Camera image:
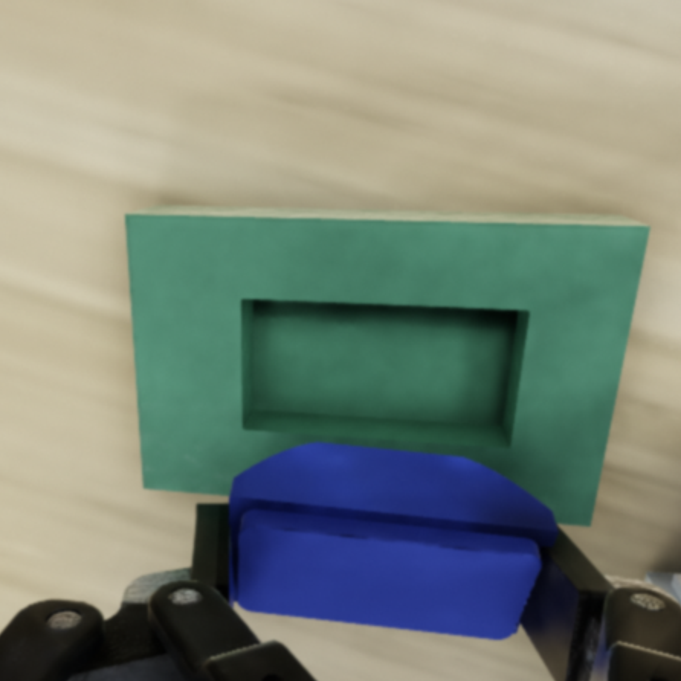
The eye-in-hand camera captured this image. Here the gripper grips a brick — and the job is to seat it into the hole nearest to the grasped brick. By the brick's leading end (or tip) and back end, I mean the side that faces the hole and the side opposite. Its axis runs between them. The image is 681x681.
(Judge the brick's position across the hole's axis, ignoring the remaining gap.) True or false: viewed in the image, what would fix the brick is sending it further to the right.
False
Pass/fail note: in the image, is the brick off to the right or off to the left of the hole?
Off to the right
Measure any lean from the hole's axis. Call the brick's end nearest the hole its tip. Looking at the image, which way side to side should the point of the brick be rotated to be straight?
Right
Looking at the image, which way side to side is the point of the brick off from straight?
Left
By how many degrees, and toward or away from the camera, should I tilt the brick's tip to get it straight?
16 degrees, away from the camera.
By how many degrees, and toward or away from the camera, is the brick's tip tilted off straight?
16 degrees, toward the camera.
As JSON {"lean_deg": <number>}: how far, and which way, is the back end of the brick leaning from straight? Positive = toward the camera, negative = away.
{"lean_deg": -16}
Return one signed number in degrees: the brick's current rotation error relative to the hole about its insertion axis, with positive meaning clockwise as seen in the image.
5
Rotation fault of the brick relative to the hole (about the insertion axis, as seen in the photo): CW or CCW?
CW
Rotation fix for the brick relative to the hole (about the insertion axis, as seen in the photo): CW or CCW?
CCW
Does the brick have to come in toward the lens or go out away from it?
in
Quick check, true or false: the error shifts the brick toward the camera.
False
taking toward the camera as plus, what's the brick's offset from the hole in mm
-26 mm
